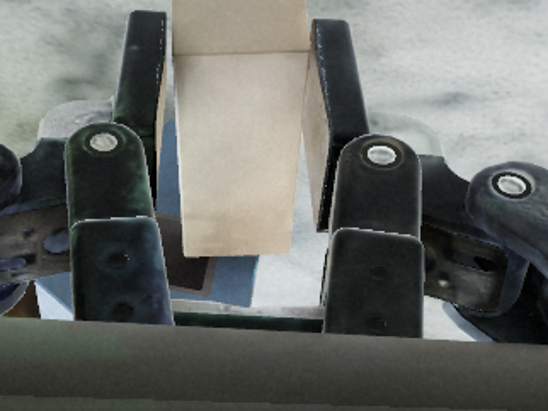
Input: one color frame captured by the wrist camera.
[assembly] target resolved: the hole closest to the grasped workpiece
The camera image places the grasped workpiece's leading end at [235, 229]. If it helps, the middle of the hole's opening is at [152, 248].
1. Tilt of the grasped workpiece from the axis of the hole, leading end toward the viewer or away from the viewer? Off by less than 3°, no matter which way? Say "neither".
neither

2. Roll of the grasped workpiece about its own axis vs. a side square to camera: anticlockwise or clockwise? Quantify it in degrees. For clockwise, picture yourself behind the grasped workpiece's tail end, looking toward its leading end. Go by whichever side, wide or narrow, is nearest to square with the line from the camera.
Anticlockwise, 4°

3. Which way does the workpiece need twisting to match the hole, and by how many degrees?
Clockwise, 13°

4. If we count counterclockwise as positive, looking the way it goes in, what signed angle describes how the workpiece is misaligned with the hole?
13°

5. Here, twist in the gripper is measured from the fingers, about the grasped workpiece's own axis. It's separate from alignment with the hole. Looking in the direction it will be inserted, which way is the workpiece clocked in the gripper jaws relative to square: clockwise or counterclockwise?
Counterclockwise

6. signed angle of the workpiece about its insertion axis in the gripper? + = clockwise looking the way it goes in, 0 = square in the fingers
-3°

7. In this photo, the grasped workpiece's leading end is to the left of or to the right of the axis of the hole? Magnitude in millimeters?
Right, 19.4 mm

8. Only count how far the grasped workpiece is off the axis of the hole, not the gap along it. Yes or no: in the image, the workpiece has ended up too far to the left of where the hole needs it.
No

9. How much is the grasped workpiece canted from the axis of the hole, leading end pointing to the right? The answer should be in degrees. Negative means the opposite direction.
3

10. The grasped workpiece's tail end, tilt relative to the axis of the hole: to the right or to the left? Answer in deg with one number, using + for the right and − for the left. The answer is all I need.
-3

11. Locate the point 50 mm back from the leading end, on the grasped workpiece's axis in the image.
[237, 104]

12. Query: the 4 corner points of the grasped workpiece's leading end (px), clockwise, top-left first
[182, 204], [285, 201], [289, 255], [183, 258]

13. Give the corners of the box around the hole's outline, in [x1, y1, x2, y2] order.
[88, 207, 215, 291]

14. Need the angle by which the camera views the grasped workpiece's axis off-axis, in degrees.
30°

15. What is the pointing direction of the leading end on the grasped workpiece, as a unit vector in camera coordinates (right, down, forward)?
[0.04, 0.56, 0.83]

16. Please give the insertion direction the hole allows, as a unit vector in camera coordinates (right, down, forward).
[-0.01, 0.57, 0.82]

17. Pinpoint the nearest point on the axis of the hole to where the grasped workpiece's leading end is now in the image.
[152, 226]

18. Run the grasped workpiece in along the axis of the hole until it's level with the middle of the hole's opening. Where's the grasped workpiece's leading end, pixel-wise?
[232, 251]
